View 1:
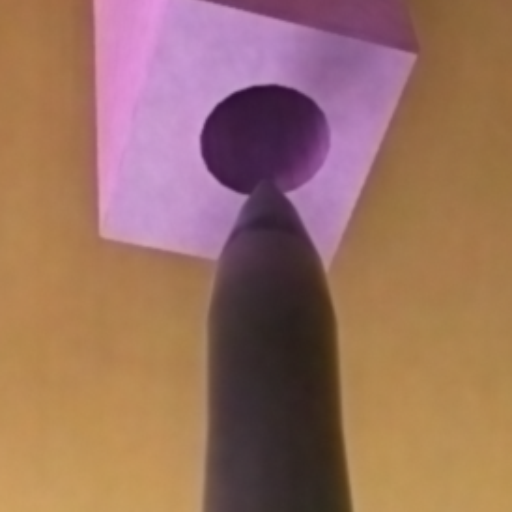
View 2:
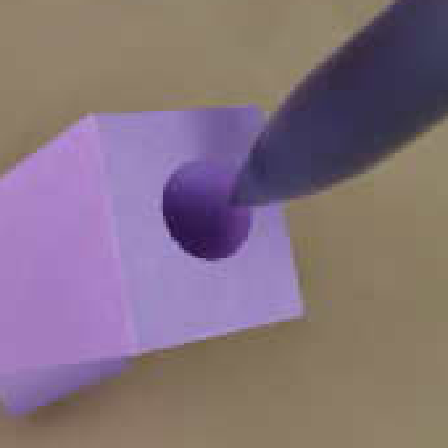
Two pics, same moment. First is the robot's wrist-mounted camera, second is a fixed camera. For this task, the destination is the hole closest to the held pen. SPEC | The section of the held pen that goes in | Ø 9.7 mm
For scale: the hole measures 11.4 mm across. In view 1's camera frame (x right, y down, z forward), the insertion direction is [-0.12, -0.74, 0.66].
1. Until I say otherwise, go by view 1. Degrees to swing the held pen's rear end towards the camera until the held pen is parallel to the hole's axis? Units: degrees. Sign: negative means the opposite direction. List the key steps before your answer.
If it were straight, the held pen would be seen about 36° from end-on
It's seen about 27° from end-on
Its rear end leans 36 - 27 = 9° towards the camera, so its leading end points away from the camera
So: -9

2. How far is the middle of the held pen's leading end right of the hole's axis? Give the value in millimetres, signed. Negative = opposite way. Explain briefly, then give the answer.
Leading end at [266, 185], hole at [265, 142]
Gap along the axis ≈ 6.2 mm
Pushed straight in, it lands at [260, 143]
Its miss has a component of 5.2 px left
Scale that way ≈ 11.41 px/mm
Offset = 5.2 / 11.41 = 0.5 mm
So: -0.5

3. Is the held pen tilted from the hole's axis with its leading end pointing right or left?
right

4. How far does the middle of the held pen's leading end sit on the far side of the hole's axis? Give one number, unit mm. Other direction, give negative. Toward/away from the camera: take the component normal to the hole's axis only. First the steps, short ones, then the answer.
View 1: leading end at [266, 185], hole at [265, 142]
View 2: leading end at [235, 200], hole at [208, 209]
Let g be the gap along the axis, d the offset away from view 1's camera, and s the offset to the right in view 1
s ≈ -0.5 mm
In view 1 it looks 3.5 mm out along the axis: 0.56 g + 0.83 d = 3.5
In view 2 it looks 0.2 mm across the axis (down is positive): 0.97 d - 0.22 s = 0.2
Solving: g = 6.1 mm, d = 0.1 mm
So: 0.1

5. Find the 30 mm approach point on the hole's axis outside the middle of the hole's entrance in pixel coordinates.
[301, 375]

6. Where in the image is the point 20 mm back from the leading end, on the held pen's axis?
[271, 311]

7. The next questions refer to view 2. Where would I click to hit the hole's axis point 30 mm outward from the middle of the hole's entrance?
[385, 141]

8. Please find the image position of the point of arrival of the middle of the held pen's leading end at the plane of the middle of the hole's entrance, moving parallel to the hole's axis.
[206, 211]

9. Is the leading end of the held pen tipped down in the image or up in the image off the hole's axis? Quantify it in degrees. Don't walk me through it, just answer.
8° down

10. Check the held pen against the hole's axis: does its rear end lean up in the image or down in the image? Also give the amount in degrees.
8° up
